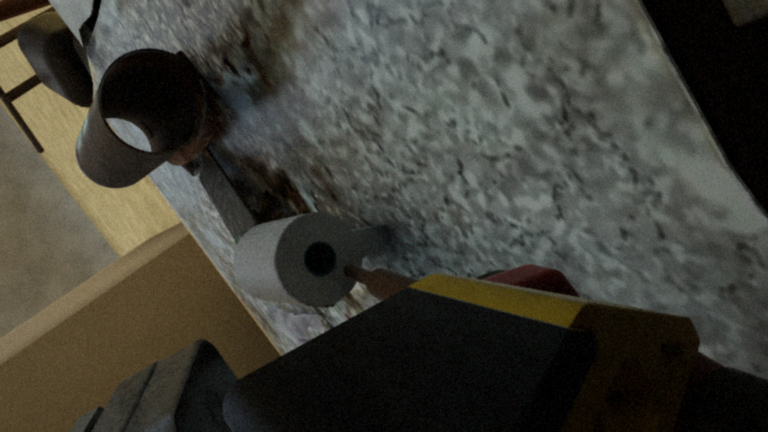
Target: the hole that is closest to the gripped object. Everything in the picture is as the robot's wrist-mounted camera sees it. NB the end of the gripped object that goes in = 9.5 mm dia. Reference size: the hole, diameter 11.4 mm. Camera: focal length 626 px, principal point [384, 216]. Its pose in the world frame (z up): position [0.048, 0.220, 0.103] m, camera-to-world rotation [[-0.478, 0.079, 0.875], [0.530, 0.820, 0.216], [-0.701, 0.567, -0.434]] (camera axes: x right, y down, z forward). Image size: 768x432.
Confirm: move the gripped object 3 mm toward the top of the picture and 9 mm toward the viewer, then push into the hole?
Not yet. Tilt the gripped object's back end 9 deg toward the top of the picture and 3 deg away from the viewer, pivoting on its leading end. Then make that move, and slide it straight in.
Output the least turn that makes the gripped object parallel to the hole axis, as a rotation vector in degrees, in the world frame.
[0, -8, 5]
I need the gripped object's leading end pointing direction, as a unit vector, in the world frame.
[0.99, -0.09, -0.13]
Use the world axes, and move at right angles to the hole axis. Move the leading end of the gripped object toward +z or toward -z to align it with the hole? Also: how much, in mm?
+z, 5 mm
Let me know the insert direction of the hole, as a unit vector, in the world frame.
[1.00, 0.00, 0.00]
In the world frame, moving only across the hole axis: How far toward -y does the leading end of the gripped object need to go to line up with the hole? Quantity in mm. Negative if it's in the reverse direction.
8
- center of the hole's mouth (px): [320, 259]
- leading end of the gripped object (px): [343, 268]
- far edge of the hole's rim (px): [335, 258]
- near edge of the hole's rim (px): [305, 259]
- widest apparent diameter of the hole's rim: 32 px
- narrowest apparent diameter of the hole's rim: 29 px
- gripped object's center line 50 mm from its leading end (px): [406, 293]
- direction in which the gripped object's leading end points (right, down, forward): [-0.43, -0.07, 0.90]
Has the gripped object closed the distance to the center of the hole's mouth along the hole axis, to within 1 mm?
yes
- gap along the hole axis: 1 mm
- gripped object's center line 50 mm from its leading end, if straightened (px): [414, 267]
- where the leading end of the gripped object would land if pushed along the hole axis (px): [342, 268]
